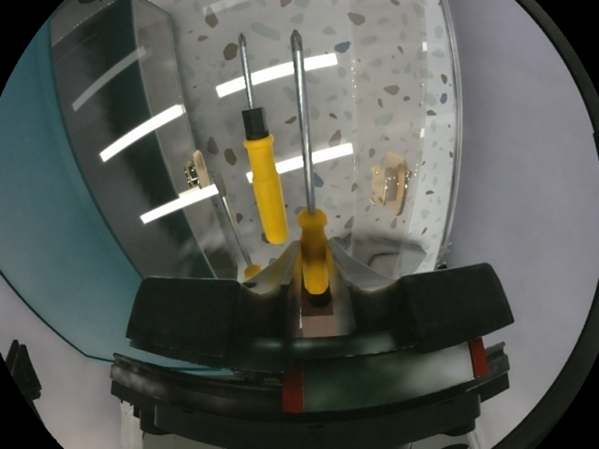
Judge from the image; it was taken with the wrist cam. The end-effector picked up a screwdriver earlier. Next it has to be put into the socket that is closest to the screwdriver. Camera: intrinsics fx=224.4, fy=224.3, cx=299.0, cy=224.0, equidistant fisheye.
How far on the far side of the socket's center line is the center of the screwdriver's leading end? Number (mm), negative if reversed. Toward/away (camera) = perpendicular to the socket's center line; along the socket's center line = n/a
8

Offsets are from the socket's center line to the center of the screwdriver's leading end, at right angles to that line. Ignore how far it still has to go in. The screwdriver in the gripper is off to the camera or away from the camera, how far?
Away from the camera, 8 mm.

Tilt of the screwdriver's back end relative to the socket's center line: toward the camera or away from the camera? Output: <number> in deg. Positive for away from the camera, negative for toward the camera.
0

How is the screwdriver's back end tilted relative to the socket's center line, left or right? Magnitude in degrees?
left, 1°
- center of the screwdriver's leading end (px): (316, 286)
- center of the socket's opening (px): (319, 297)
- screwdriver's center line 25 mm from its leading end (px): (315, 264)
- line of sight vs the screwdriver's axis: 37°
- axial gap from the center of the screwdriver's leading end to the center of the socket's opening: 5 mm
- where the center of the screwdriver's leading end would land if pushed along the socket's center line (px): (316, 290)
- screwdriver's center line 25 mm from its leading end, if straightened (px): (316, 264)
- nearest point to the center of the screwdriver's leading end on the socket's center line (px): (319, 294)
